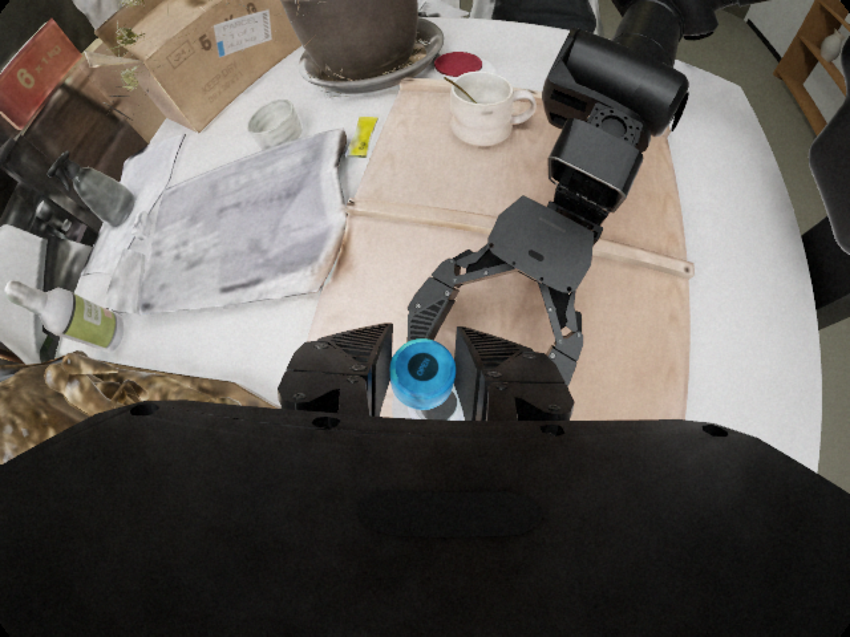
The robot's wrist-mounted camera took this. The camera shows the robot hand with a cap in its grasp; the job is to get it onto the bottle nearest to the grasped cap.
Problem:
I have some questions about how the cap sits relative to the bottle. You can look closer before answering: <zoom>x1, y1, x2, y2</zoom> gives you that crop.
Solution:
<zoom>350, 300, 500, 450</zoom>
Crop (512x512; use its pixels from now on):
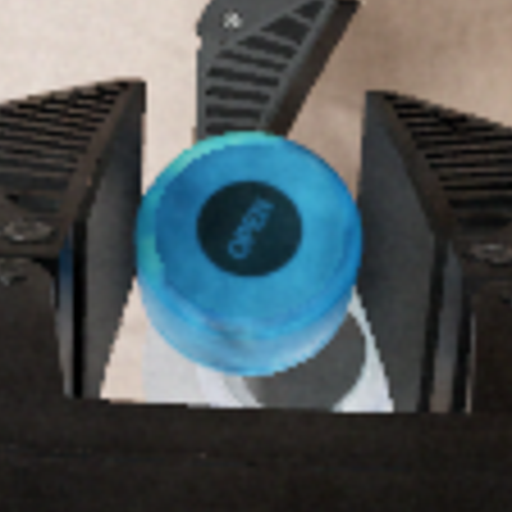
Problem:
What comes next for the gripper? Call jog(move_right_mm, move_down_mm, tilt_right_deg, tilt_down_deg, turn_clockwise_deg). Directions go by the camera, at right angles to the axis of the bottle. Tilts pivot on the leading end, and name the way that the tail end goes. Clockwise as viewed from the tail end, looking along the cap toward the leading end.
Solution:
jog(6.4, 10.1, -8, 14, 0)
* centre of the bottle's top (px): [293, 347]
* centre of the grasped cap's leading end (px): [245, 275]
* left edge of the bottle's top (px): [208, 347]
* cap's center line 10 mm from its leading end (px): [247, 248]
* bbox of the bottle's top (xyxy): [209, 264, 378, 430]
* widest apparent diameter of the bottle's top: 170 px
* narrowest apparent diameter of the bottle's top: 164 px
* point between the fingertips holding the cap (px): [250, 179]
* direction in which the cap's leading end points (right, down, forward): [-0.04, 0.52, 0.85]
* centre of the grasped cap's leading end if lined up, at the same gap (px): [290, 344]
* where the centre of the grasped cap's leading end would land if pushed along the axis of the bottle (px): [250, 280]
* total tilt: 16°
